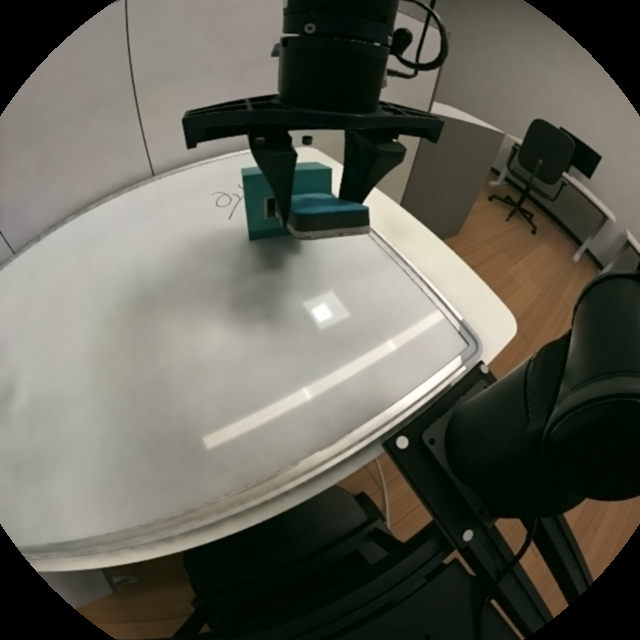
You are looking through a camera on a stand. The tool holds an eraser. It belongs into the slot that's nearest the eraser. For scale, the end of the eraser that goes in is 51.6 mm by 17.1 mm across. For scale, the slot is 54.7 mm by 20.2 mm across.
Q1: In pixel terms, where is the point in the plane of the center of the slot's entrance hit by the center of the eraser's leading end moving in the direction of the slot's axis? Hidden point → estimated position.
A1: [298, 202]
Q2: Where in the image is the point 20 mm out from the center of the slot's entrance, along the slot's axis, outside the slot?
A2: [298, 211]
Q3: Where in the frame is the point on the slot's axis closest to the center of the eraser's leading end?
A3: [294, 206]
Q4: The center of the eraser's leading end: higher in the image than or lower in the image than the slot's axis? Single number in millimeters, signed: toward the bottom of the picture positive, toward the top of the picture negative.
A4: -2.2
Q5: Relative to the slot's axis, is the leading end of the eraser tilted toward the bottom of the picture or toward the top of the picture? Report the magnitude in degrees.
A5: 9° down
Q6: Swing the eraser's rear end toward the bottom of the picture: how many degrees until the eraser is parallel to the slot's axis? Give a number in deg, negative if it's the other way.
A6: +9
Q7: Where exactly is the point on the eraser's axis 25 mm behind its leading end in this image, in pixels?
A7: [305, 206]
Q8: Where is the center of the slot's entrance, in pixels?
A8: [293, 205]
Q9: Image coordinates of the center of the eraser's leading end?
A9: [299, 203]
